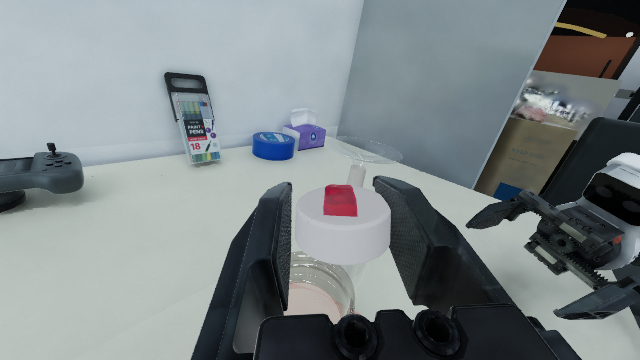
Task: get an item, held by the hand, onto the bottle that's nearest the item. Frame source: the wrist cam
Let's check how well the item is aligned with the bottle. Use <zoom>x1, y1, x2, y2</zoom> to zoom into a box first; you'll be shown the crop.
<zoom>190, 140, 410, 360</zoom>
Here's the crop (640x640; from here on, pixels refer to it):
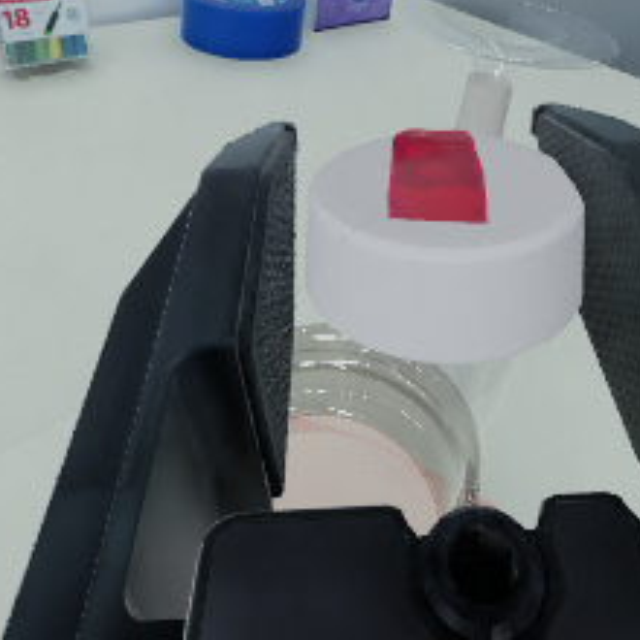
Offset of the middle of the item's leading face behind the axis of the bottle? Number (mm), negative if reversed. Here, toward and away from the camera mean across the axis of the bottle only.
22
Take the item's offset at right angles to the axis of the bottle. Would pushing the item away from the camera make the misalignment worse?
Yes
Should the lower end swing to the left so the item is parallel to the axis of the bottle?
yes
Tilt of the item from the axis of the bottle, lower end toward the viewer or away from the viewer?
toward
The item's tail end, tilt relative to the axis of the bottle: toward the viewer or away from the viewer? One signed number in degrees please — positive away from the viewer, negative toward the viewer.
3
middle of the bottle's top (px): [341, 422]
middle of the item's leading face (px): [442, 269]
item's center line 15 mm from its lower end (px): [443, 177]
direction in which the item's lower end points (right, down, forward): [0.02, 0.93, 0.35]
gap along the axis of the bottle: 10 mm
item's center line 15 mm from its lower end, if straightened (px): [463, 182]
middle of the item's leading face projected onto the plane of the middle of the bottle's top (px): [430, 320]
